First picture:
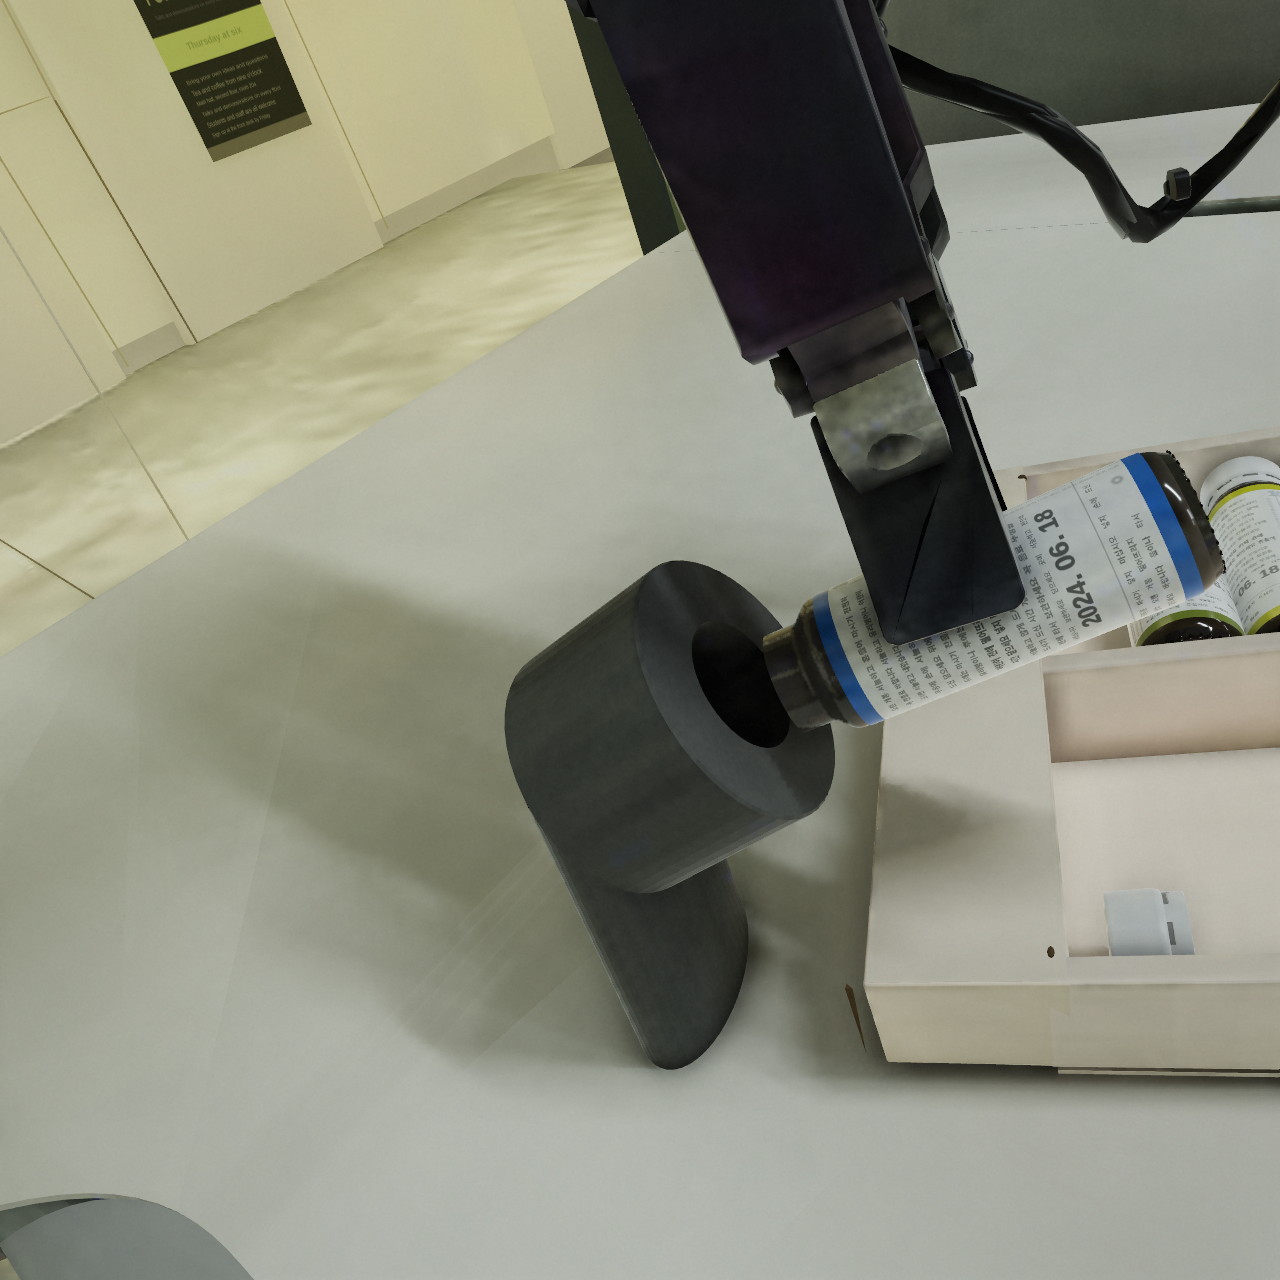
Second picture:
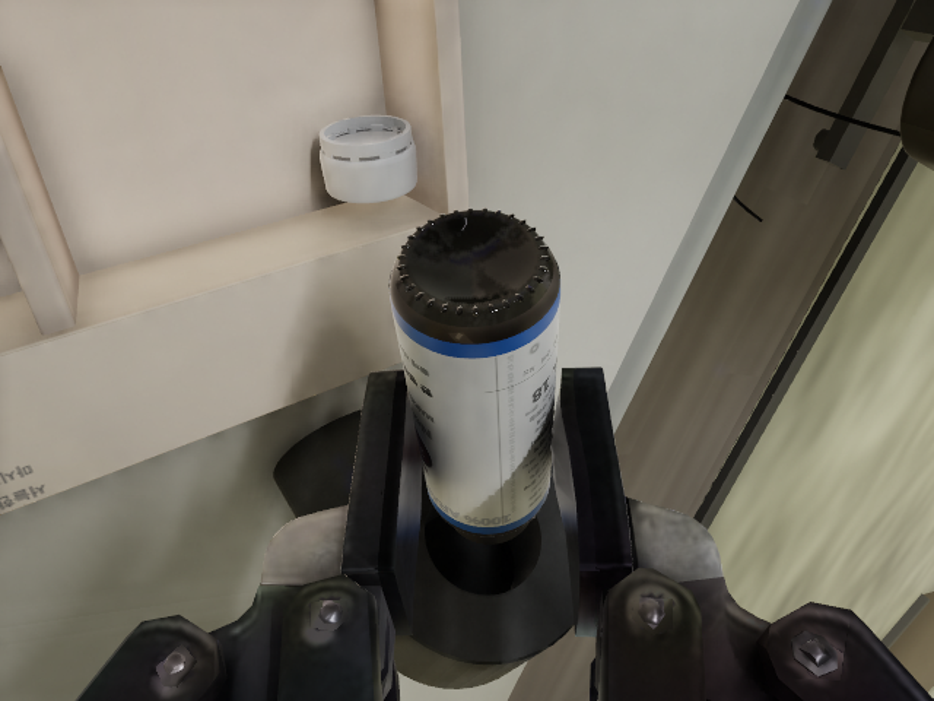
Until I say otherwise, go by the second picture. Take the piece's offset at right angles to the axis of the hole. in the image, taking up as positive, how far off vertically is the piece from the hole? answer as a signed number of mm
+4 mm

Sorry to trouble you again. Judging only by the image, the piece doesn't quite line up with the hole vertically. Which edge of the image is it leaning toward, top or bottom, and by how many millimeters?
Top, 4 mm

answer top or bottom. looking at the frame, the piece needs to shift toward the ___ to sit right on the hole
bottom

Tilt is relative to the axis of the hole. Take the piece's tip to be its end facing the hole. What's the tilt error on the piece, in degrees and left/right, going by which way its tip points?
14.8° right

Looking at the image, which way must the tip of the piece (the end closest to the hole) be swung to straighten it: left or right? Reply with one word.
left

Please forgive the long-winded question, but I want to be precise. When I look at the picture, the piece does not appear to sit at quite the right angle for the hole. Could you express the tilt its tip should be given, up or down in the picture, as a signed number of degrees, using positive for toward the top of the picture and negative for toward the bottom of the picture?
+7.8°

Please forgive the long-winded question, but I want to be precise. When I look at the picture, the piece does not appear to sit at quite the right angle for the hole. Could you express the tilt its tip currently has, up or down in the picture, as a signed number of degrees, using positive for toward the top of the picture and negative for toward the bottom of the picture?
-7.8°
